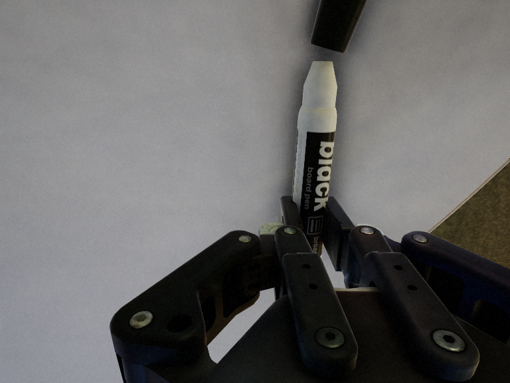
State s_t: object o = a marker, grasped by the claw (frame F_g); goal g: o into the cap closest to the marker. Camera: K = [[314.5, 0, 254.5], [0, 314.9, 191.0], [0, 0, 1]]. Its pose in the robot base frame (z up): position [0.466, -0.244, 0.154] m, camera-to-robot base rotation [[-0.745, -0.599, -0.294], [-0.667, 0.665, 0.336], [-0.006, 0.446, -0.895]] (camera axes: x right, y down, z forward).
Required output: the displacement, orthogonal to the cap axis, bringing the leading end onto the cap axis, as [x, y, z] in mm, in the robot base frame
[0.0, 0.0, 0.0]

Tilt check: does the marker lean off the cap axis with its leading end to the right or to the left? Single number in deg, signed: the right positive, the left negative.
-14

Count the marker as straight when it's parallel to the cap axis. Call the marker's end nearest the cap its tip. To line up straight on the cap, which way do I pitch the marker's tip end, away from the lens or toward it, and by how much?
Toward the lens, 3°

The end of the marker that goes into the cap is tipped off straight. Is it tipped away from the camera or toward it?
away

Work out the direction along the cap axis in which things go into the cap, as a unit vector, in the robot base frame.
[0.45, -0.89, 0.00]

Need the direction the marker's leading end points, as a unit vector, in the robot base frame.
[0.64, -0.76, -0.10]
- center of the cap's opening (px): (327, 47)
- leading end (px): (322, 61)
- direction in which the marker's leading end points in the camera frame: [0.03, -0.93, -0.36]
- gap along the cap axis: 6 mm
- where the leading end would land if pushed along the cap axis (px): (327, 47)
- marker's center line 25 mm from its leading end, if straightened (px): (303, 118)
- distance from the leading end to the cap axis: 0 mm
